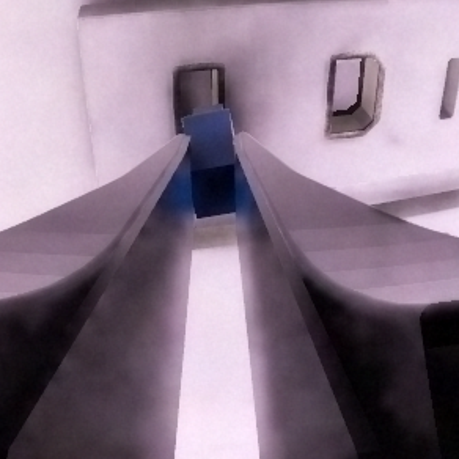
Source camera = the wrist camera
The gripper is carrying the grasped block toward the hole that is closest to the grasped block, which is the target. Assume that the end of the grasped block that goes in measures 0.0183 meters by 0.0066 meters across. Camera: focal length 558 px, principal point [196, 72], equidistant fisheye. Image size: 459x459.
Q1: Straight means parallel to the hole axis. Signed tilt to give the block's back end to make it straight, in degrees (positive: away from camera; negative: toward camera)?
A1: +13°

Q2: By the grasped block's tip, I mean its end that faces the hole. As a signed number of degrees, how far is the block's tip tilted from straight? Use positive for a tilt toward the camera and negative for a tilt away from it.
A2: -13°

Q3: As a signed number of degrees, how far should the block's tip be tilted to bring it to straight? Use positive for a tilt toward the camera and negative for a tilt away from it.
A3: +13°

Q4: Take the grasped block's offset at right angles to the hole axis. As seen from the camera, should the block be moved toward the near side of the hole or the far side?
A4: near

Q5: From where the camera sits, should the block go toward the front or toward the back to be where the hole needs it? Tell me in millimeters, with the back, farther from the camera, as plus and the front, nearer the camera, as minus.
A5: -7.2 mm

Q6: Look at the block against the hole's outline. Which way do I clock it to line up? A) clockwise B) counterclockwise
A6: A

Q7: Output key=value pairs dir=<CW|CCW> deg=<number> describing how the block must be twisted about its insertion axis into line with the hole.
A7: dir=CW deg=9

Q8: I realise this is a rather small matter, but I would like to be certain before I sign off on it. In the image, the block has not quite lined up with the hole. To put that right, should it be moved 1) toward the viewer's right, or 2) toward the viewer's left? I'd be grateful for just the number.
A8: 2

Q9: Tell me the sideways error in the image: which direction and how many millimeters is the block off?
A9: Right, 1.1 mm

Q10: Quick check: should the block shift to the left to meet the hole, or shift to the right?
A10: It should shift to the left.

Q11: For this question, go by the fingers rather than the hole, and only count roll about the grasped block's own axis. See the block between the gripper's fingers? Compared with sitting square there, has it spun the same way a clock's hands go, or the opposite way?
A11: It has spun the opposite way to a clock's hands, by 9°.

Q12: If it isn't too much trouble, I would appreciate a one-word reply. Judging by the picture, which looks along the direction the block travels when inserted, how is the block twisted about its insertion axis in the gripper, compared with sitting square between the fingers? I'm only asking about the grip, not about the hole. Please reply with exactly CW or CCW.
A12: CCW

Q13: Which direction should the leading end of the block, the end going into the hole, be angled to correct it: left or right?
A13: left

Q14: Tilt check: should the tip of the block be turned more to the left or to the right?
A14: left
